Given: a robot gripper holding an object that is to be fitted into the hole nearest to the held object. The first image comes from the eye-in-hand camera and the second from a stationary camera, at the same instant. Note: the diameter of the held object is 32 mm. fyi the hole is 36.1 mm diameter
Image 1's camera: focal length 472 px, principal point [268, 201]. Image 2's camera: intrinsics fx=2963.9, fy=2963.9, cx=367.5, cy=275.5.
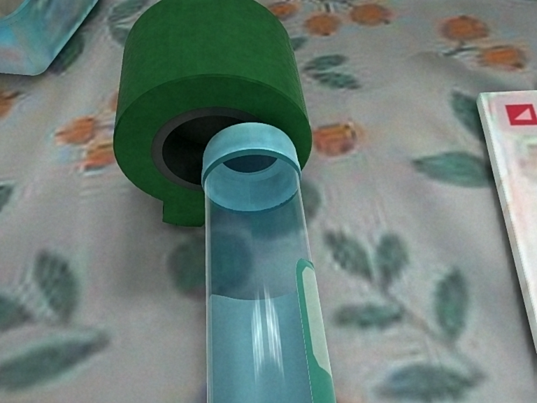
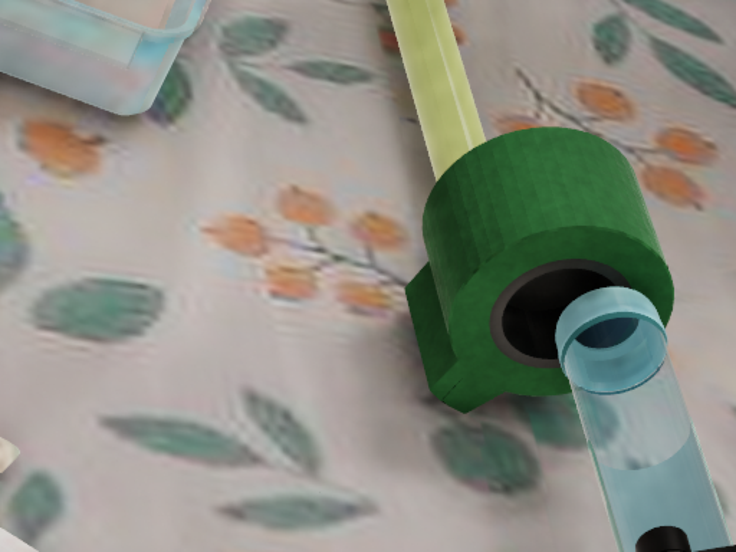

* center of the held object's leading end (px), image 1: [249, 153]
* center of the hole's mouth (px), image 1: [215, 154]
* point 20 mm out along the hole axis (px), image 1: [217, 200]
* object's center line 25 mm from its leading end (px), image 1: [254, 213]
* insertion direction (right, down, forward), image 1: [-0.10, -0.80, 0.59]
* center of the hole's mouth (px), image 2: [562, 314]
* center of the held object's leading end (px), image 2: [605, 322]
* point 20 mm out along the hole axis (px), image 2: [576, 361]
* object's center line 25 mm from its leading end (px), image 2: [623, 380]
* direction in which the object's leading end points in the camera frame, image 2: [-0.15, -0.65, 0.75]
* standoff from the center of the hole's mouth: 4.1 mm
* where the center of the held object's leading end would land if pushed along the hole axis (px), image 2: [602, 313]
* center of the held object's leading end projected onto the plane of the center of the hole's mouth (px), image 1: [248, 144]

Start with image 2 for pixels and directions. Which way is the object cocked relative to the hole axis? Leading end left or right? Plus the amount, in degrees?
right, 0.3 degrees

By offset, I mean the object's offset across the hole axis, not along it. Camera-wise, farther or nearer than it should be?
Farther

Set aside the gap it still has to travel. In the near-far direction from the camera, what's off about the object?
It's too far from the camera.

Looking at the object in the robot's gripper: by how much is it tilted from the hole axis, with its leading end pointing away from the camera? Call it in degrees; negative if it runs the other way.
1.2
